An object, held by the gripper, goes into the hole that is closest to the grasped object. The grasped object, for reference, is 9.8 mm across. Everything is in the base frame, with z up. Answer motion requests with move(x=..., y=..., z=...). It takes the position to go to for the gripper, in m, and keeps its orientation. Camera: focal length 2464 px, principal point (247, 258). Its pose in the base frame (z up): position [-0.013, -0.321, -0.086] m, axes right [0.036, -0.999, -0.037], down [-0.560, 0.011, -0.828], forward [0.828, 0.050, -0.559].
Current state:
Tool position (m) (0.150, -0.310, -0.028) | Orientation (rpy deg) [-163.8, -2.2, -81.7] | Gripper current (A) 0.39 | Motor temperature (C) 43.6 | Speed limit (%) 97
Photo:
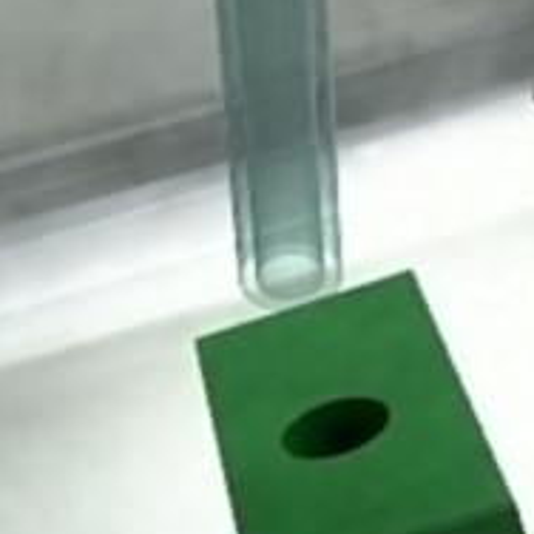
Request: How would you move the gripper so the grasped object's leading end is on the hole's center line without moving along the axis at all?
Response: move(x=0.154, y=-0.309, z=-0.029)
